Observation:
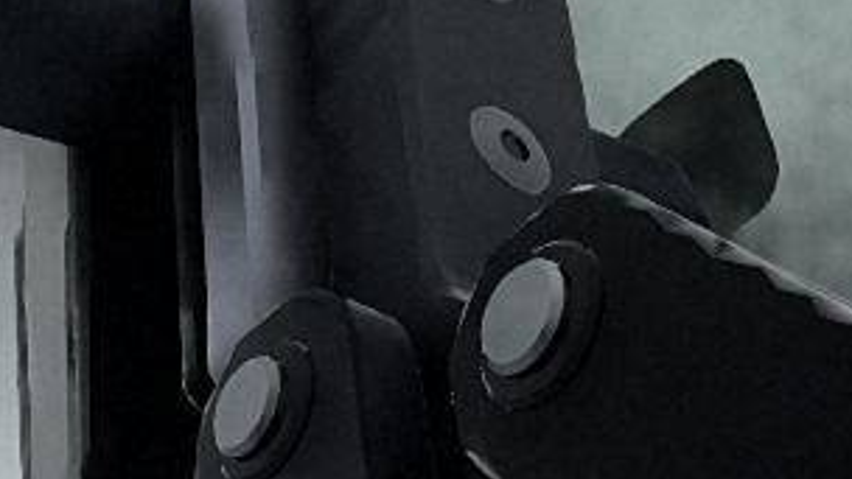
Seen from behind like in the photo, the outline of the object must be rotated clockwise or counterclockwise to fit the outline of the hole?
clockwise
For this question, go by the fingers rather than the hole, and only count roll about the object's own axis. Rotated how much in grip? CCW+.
+8.0°
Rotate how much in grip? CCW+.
-8.0°
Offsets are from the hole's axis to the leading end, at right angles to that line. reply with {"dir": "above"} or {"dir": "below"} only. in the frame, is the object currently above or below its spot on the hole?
{"dir": "below"}
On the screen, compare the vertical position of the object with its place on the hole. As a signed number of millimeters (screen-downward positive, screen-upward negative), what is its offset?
+5.1 mm
